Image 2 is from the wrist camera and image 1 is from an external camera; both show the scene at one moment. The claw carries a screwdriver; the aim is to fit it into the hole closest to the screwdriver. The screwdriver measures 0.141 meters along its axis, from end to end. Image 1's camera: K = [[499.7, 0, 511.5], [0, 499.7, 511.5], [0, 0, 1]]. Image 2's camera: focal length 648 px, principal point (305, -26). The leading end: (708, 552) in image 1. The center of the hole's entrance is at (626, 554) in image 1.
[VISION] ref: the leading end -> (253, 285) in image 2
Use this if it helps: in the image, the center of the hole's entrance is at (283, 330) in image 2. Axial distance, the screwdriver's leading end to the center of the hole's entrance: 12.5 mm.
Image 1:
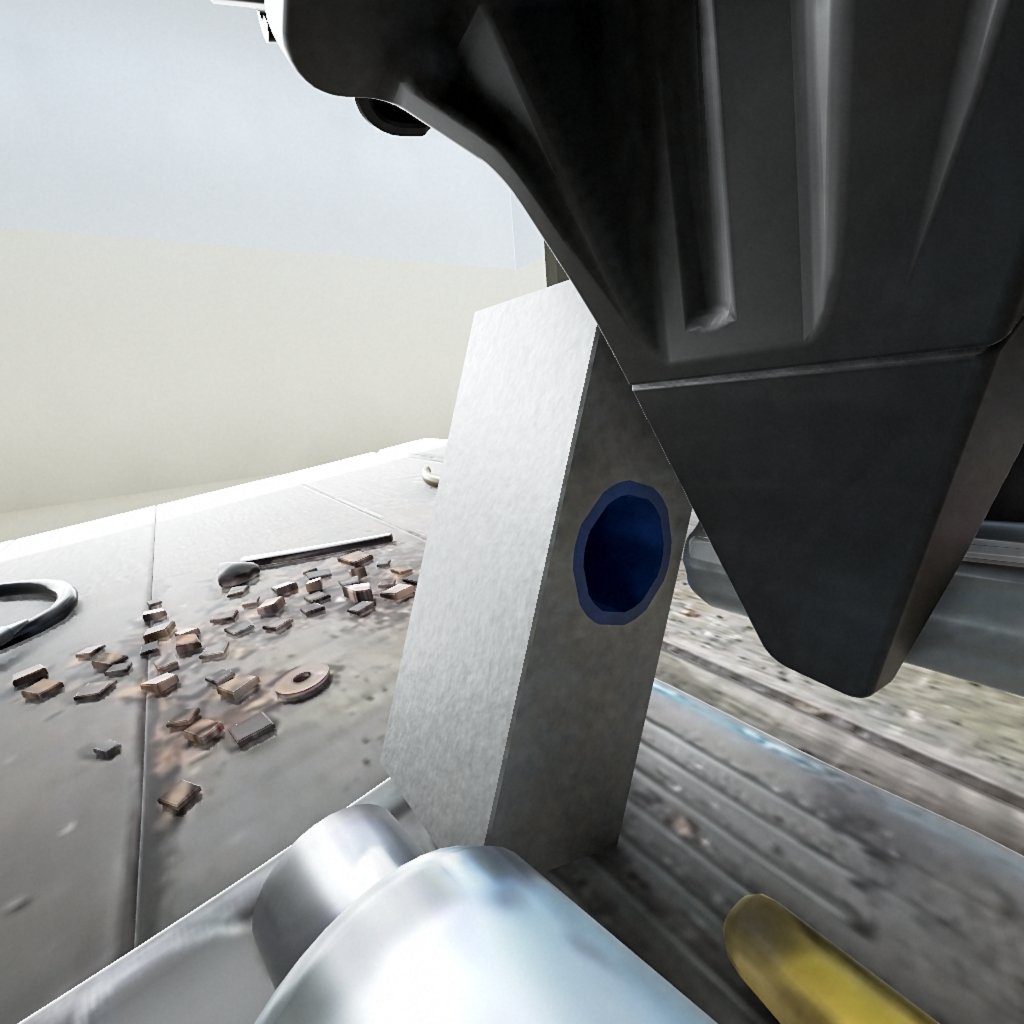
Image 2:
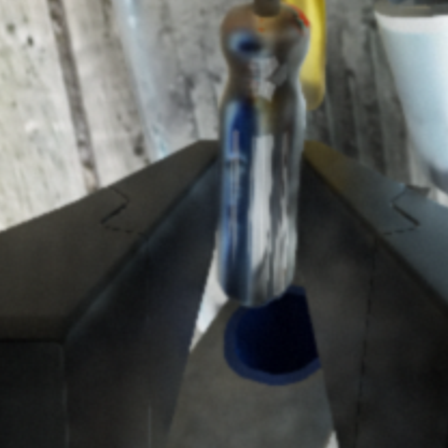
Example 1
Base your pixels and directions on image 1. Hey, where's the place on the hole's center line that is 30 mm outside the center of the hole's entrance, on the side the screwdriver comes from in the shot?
(819, 607)

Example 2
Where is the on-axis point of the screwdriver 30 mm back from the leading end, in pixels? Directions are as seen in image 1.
(948, 601)

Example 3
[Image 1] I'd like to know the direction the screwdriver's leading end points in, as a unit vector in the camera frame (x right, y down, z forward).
[-0.41, -0.08, 0.91]

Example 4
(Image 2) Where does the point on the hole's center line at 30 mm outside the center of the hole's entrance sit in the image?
(263, 196)

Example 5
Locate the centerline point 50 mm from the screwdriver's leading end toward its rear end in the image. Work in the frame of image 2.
(266, 49)

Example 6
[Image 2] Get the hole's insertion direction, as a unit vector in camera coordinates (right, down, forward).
[0.11, 0.96, 0.25]

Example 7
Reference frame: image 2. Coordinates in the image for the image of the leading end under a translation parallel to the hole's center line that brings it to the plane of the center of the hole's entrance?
(261, 340)

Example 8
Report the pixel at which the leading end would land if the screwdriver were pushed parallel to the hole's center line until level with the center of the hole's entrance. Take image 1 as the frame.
(642, 537)

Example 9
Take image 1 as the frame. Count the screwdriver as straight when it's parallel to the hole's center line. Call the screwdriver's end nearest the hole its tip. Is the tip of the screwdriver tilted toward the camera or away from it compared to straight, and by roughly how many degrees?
Away from the camera, 12°

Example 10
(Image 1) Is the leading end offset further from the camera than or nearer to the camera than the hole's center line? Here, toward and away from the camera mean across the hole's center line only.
Further

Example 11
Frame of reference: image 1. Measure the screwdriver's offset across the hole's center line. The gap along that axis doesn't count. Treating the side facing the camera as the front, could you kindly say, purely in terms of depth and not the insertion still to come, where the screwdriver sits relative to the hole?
Behind it

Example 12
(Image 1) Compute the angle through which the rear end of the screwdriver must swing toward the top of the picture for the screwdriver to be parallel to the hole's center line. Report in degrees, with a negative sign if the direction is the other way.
-1

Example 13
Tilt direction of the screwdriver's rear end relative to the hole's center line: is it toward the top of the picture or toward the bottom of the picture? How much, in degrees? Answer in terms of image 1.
Up, 1°

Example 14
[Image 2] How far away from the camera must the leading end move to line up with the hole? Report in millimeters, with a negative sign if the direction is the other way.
1.1

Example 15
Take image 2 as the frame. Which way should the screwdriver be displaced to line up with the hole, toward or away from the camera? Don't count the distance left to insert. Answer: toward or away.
away
